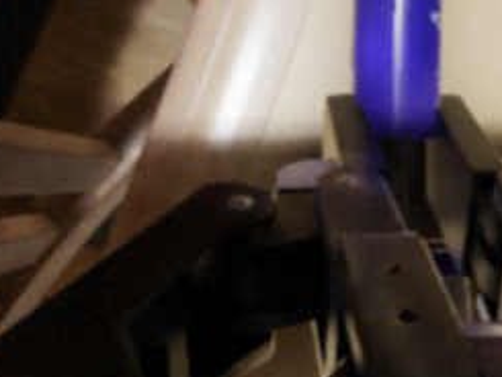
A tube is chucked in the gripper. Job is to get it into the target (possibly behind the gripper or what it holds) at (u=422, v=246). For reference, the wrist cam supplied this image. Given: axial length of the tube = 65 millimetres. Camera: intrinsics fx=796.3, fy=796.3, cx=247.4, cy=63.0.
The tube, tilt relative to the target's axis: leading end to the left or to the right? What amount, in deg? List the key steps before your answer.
Leading end at (393, 221)
30 mm back along its center line: (396, 79)
If it were straight, that would be at (383, 79)
The difference has a component of 12.9 px to the right
At about 4.79 px/mm, that's 12.9 / 4.79 = 2.7 mm
Its back end leans asin(2.7 / 30) = 5° that way, so its leading end points to the left
=> left, 5°
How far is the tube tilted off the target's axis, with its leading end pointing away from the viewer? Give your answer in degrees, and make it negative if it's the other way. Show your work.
If it were straight, the tube would be seen about 83° from end-on
It's seen about 79° from end-on
Its back end leans 83 - 79 = 4° toward the viewer, so its leading end points away from the viewer
=> 4
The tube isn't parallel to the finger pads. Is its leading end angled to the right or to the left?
left
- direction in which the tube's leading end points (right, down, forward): [-0.02, 1.00, 0.00]
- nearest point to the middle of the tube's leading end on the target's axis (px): (420, 219)
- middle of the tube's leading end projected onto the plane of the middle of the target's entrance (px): (395, 248)
